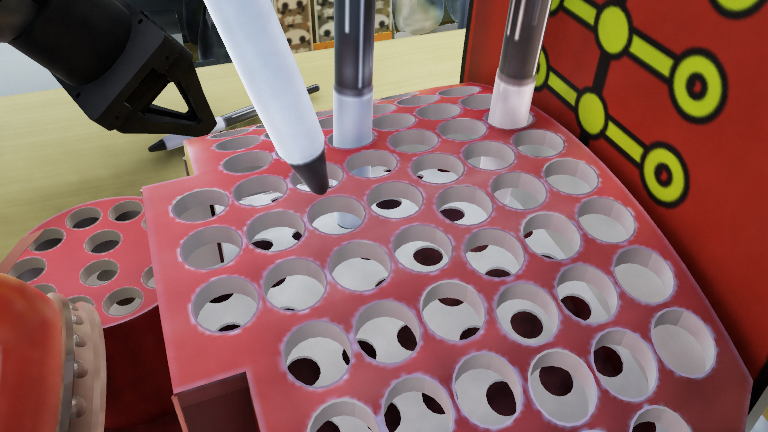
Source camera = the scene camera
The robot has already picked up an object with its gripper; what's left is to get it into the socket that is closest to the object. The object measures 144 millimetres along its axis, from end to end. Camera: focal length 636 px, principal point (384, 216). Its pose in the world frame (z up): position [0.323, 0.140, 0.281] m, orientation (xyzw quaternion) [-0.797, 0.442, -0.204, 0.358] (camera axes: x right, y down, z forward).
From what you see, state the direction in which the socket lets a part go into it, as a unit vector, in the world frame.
[0.00, 0.00, -1.00]
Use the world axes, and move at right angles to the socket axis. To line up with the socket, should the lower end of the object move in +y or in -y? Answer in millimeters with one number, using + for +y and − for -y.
-2
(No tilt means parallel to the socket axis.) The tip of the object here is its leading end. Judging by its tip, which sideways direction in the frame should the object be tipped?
Left
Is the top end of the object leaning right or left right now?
Left
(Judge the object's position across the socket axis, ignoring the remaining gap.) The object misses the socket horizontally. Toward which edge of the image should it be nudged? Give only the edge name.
right
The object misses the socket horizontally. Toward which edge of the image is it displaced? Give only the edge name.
left
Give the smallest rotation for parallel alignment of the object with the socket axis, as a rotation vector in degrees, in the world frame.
[12, 10, 0]
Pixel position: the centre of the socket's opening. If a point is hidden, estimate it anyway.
(337, 214)
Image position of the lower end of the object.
(322, 191)
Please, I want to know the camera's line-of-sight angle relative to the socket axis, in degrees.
49
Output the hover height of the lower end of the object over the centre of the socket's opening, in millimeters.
8
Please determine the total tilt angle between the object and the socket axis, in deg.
16
